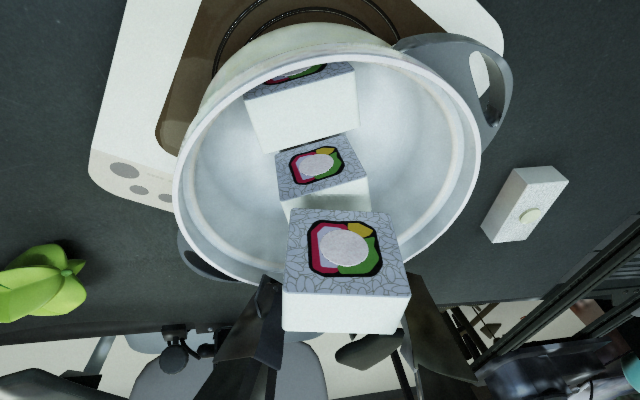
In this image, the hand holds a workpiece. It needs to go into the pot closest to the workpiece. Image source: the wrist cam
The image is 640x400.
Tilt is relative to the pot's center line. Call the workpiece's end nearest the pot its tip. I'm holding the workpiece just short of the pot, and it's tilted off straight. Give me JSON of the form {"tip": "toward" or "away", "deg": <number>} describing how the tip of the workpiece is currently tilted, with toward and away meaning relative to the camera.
{"tip": "away", "deg": 6}

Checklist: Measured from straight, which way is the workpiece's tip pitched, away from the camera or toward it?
The tip is pitched 6° away from the camera.

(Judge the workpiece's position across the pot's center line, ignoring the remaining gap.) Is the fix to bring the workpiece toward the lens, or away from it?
Toward the lens, 8 mm.

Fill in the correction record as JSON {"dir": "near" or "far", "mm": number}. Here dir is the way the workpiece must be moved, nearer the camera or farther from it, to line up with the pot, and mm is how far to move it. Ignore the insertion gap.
{"dir": "near", "mm": 8}

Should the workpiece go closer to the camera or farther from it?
Closer

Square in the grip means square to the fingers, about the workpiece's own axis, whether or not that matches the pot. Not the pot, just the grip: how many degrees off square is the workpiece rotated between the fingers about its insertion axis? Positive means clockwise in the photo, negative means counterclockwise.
16°

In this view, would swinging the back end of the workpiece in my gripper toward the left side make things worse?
Yes

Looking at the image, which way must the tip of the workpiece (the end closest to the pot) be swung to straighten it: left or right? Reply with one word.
left

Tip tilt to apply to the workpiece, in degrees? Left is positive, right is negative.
+8°
